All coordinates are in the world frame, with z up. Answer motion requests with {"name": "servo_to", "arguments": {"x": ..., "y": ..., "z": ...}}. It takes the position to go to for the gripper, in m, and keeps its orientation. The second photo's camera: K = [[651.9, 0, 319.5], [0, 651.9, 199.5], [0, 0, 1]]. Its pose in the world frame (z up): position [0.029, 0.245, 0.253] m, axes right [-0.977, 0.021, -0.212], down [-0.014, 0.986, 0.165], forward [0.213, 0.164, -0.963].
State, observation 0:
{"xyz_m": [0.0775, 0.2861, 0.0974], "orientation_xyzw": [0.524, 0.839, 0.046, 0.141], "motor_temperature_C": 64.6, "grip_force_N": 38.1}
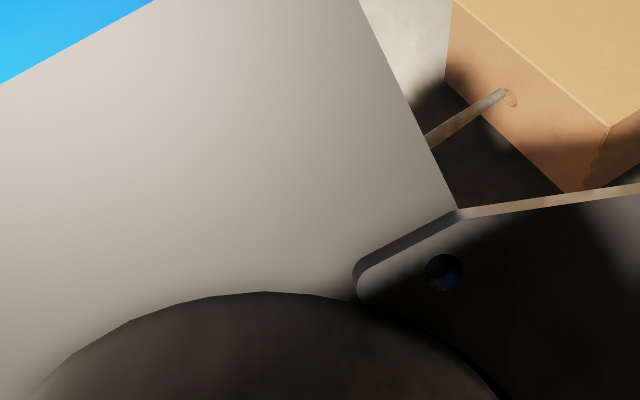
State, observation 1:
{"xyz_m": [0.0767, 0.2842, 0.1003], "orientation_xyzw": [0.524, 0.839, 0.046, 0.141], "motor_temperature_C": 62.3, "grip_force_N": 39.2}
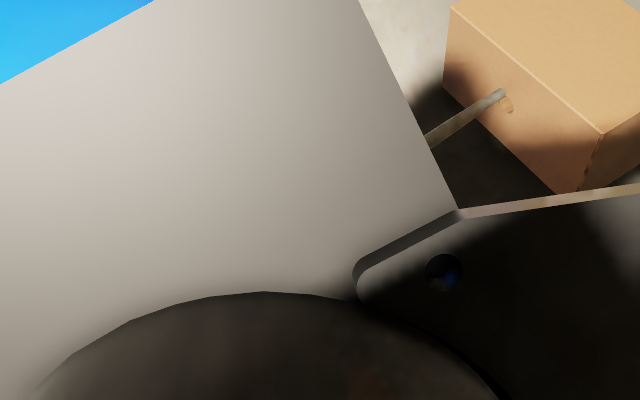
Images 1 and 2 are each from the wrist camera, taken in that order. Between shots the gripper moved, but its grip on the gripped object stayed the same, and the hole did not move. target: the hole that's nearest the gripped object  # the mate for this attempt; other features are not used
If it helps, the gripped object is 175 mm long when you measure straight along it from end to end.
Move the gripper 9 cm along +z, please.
{"name": "servo_to", "arguments": {"x": 0.0767, "y": 0.2842, "z": 0.1903}}
